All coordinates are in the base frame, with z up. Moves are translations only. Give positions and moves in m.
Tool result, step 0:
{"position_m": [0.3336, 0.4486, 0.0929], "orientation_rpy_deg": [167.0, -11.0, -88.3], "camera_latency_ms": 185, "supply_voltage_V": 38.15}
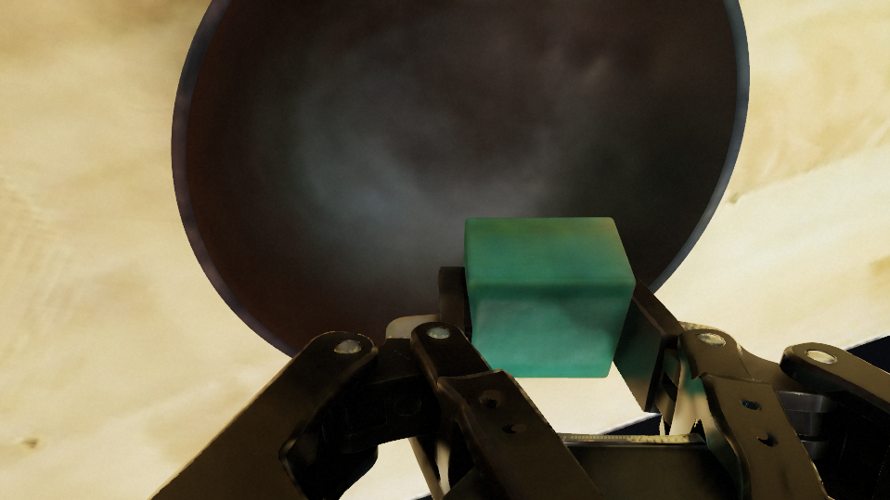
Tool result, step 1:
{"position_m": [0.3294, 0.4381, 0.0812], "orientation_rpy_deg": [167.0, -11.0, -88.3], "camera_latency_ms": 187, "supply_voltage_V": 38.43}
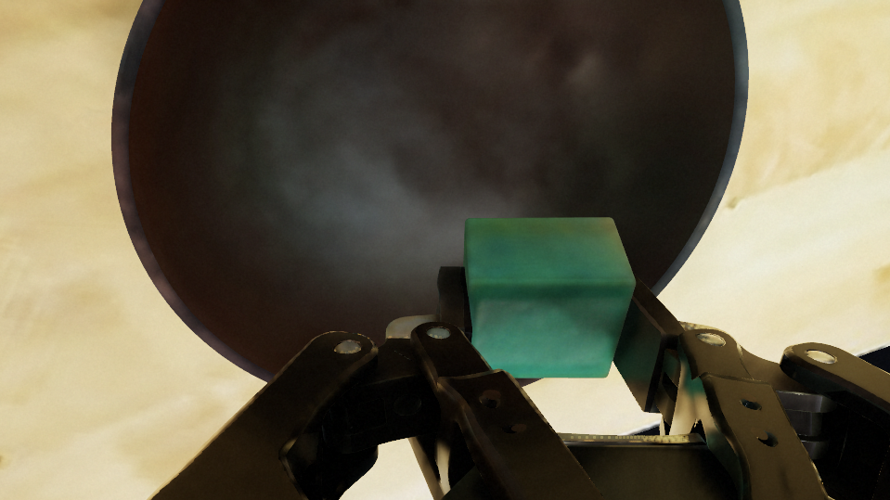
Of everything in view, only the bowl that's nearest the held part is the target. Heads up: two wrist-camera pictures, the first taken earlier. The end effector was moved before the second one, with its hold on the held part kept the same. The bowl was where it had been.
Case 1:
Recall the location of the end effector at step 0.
[0.3336, 0.4486, 0.0929]
